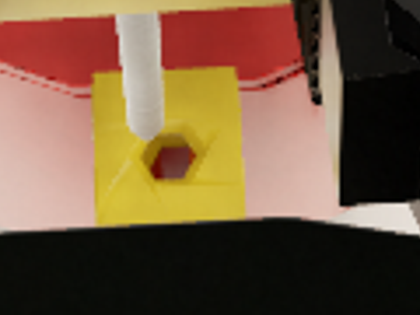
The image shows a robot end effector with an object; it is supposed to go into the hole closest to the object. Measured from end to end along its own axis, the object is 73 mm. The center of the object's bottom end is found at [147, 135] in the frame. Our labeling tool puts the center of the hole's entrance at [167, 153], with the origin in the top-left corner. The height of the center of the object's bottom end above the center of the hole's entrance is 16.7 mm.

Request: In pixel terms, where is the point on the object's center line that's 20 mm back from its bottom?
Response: [142, 72]

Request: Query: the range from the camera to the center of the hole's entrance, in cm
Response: 23.4 cm

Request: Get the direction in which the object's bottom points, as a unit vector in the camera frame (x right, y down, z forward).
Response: [0.05, 0.37, 0.93]

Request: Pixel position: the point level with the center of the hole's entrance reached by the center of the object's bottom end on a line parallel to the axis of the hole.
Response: [150, 180]

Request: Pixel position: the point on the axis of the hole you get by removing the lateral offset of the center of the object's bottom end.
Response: [166, 106]

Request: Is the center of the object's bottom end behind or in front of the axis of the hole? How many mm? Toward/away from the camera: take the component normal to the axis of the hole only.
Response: 3.3 mm in front

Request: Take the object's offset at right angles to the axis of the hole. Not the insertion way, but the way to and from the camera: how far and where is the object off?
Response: 3.3 mm too close to the camera

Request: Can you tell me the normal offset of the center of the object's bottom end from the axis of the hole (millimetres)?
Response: 4.0
